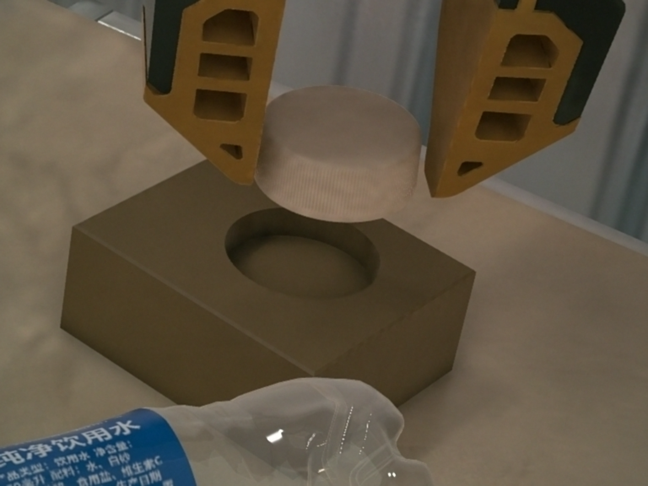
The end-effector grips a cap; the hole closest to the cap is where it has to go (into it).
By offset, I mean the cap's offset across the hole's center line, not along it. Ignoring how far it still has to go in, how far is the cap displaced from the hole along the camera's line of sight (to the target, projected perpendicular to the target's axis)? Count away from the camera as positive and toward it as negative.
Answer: -15.5 mm
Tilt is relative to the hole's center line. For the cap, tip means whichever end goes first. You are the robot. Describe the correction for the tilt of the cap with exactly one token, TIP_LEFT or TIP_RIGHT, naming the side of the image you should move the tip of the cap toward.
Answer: TIP_LEFT
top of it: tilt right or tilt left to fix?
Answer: right
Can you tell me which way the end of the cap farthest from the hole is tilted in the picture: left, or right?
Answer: Left
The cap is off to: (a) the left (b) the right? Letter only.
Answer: b
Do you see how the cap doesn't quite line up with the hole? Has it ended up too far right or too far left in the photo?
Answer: It's ended up too far right.
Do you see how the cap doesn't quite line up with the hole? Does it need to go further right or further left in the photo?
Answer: It needs to go further left.
